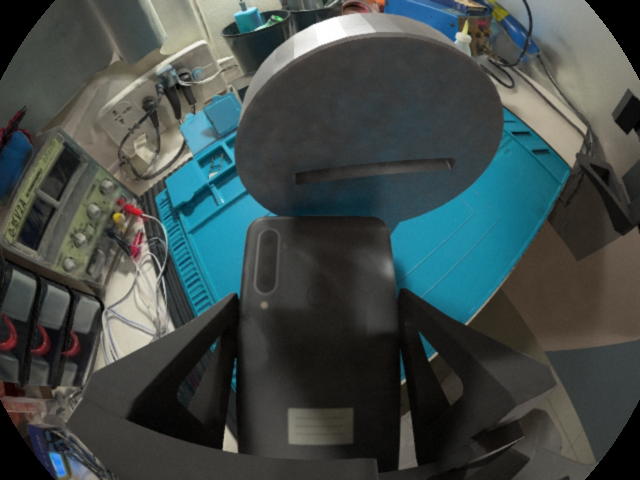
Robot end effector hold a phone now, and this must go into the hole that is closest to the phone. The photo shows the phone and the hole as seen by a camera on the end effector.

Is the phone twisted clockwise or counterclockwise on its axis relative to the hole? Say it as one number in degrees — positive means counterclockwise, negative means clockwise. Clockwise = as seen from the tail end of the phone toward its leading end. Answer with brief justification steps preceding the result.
Across its leading end, its midline runs from (257, 218) to (378, 218)
Matched to the hole, that would run from (259, 221) to (380, 214)
So it's rolled about 7° clockwise
Answer: -7

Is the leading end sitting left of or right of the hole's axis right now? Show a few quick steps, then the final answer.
Leading end at (318, 217), hole at (379, 168)
Gap along the axis ≈ 4.5 mm
Pushed straight in, it lands at (317, 210)
Its miss has a component of 67.6 px left
Scale that way ≈ 2.04 px/mm
Offset = 67.6 / 2.04 = 33.1 mm
Answer: left

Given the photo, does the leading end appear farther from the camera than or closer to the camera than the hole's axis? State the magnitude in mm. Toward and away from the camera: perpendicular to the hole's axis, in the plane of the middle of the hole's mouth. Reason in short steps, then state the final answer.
Leading end at (318, 217), hole at (379, 168)
Gap along the axis ≈ 4.5 mm
Pushed straight in, it lands at (317, 210)
Its miss has a component of 31.1 px farther from the camera
Scale that way ≈ 1.14 px/mm
Offset = 31.1 / 1.14 = 27.3 mm
Answer: farther, 27.3 mm

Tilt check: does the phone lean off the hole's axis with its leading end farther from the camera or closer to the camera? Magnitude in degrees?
farther, 1°

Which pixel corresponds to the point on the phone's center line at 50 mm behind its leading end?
(318, 312)

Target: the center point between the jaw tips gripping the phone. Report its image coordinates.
(318, 302)

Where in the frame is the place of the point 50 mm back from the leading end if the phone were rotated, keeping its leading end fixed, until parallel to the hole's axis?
(327, 312)
